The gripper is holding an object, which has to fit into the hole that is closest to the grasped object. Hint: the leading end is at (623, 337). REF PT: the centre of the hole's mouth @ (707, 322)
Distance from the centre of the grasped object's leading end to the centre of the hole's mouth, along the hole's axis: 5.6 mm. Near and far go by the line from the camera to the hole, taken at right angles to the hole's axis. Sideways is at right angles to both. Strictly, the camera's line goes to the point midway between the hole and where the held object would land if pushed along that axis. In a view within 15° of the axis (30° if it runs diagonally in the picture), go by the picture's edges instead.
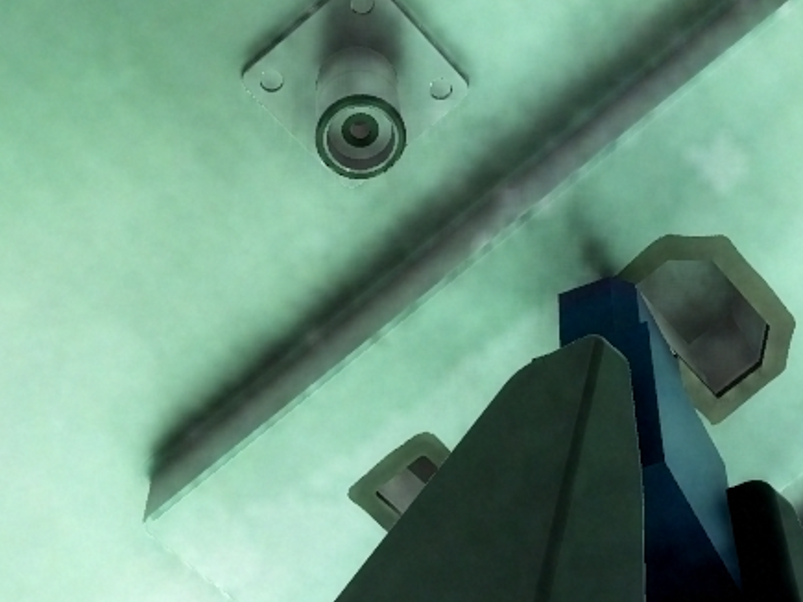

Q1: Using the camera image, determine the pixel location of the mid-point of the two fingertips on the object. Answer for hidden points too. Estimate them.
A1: (636, 426)

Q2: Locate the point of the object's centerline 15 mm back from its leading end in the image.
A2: (634, 450)

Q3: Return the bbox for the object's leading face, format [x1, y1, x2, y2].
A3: [558, 276, 679, 397]

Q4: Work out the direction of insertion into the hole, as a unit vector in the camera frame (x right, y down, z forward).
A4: [-0.14, -0.34, 0.93]

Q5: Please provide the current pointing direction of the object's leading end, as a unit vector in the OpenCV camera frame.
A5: [0.01, -0.52, 0.85]

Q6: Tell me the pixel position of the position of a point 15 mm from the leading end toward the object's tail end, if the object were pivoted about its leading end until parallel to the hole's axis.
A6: (661, 423)

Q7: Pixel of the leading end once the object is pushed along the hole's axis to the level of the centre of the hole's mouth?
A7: (611, 310)

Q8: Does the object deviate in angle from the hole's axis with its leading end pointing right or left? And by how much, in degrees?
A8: 13 degrees right

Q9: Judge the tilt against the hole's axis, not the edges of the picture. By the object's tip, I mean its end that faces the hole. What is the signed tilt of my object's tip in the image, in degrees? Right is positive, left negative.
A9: 13°

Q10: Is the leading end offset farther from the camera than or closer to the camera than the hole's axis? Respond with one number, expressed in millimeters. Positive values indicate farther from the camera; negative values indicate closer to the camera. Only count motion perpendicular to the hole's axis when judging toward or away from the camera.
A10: -7.0

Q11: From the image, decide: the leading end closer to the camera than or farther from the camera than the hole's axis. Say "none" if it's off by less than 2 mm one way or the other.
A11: Closer

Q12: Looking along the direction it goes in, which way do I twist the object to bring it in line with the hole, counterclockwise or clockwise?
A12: Twist it 11° counterclockwise.

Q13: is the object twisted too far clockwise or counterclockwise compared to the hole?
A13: clockwise

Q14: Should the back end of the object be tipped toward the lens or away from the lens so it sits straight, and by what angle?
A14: Toward the lens, 7°
